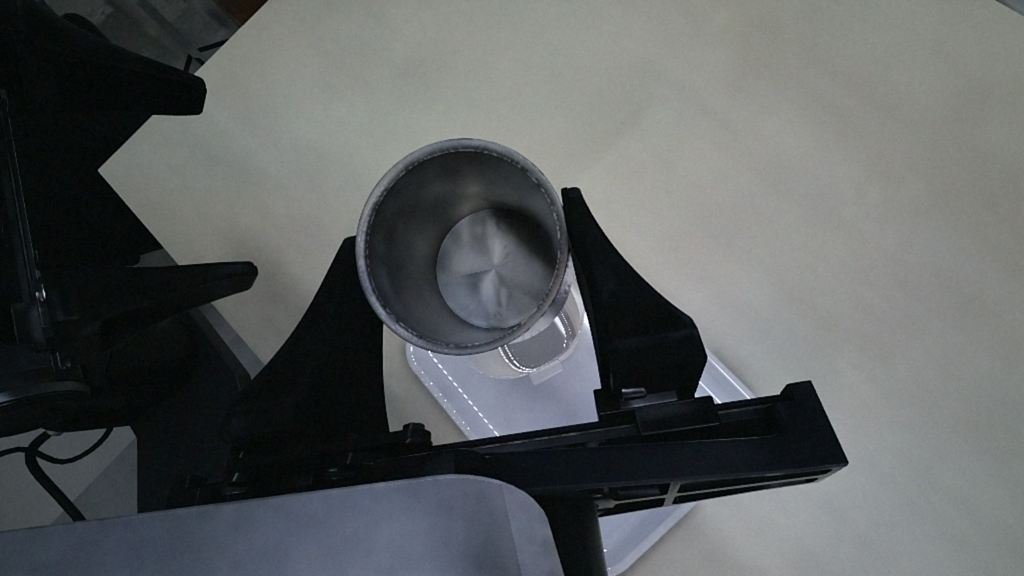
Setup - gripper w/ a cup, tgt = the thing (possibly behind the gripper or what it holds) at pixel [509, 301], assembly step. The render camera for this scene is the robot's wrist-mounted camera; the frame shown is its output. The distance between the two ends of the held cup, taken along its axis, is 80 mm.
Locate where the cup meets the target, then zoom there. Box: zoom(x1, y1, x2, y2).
zoom(350, 180, 670, 500)
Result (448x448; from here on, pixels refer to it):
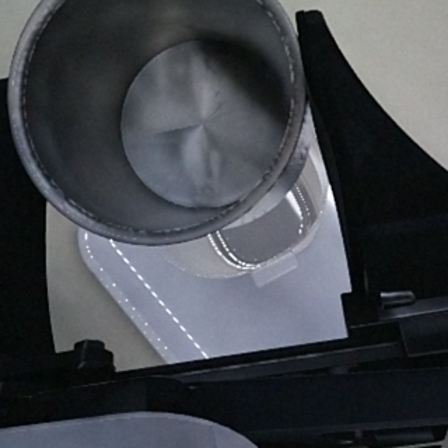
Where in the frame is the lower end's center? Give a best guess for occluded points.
(209, 127)
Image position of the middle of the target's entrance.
(222, 170)
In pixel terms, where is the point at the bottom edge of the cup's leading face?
(211, 229)
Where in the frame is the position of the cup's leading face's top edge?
(208, 27)
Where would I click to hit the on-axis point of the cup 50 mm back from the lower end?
(179, 108)
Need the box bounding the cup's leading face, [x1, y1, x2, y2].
[112, 28, 311, 229]
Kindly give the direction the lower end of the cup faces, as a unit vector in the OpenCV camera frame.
[0.14, 0.07, 0.99]
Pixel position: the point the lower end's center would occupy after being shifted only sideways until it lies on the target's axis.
(209, 156)
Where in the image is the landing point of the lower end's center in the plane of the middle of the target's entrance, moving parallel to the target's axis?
(222, 145)
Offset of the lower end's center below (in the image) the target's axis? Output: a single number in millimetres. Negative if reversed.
-10
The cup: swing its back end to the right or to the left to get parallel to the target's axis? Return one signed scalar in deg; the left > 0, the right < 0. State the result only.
-1
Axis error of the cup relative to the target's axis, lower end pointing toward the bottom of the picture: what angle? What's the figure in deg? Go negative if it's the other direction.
-6
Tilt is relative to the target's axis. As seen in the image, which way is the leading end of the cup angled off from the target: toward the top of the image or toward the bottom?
top
